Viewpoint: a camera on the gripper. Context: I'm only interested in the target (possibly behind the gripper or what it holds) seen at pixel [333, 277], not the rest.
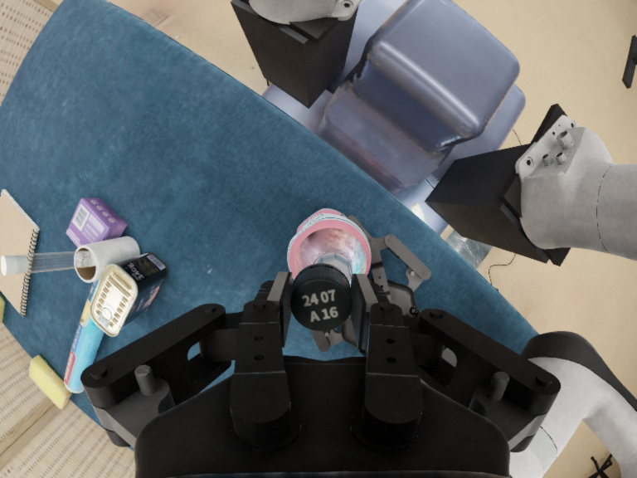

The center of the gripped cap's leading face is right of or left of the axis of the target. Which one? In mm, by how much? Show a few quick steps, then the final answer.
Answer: Leading end at (321, 290), target at (333, 277)
Gap along the axis ≈ 24.3 mm
Pushed straight on, it lands at (320, 278)
Its miss has a component of 12.8 px left
Scale that way ≈ 1.64 px/mm
Offset = 12.8 / 1.64 = 7.8 mm
Answer: Left, 7.8 mm
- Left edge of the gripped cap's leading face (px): (292, 293)
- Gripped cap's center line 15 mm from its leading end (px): (321, 303)
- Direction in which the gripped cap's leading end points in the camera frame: [0.01, -0.26, 0.97]
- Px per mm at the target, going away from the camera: 1.6
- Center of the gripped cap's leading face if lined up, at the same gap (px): (336, 290)
